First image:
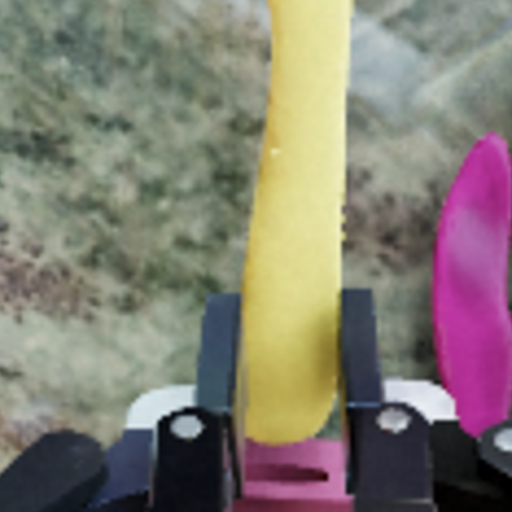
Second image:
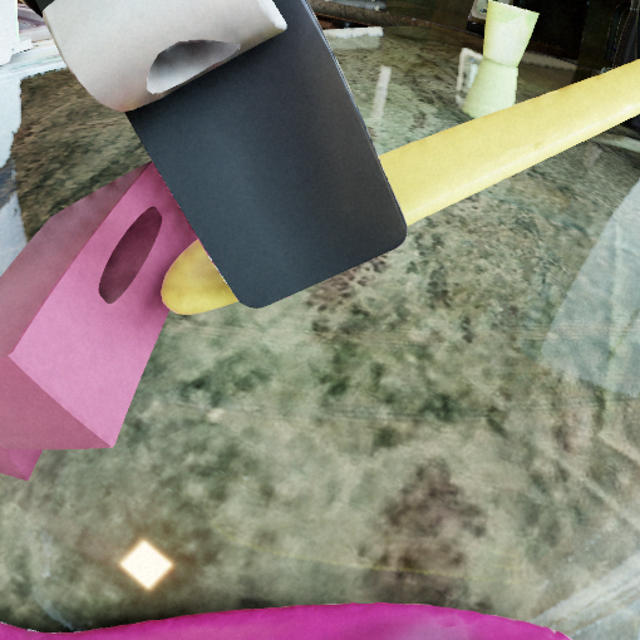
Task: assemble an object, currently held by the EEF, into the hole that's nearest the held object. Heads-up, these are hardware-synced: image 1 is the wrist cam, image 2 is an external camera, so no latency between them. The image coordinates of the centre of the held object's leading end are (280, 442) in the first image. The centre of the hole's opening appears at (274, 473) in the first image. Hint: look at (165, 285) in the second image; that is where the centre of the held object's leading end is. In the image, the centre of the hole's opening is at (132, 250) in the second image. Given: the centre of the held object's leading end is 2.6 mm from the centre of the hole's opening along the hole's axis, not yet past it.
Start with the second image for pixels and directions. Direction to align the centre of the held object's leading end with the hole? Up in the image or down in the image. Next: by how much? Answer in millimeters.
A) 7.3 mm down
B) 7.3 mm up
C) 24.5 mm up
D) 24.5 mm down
B
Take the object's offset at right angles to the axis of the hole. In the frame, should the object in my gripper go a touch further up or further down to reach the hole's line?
up
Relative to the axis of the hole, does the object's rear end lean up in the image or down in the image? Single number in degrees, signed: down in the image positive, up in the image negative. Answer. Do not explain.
-4
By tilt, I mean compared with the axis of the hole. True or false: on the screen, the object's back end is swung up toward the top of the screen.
True
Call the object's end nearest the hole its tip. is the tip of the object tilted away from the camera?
no
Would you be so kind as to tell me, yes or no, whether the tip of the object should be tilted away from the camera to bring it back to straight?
Yes
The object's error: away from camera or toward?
Away from the camera.
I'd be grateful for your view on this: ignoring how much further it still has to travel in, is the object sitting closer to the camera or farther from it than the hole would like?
farther
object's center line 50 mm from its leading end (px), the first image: (287, 244)
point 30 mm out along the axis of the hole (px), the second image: (284, 188)
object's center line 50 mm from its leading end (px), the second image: (449, 158)
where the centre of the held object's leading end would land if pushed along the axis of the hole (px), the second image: (155, 288)
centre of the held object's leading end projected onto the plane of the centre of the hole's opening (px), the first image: (278, 451)
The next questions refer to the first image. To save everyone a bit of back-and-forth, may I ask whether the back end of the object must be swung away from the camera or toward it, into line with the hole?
Away
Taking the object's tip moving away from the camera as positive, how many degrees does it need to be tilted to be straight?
-2°
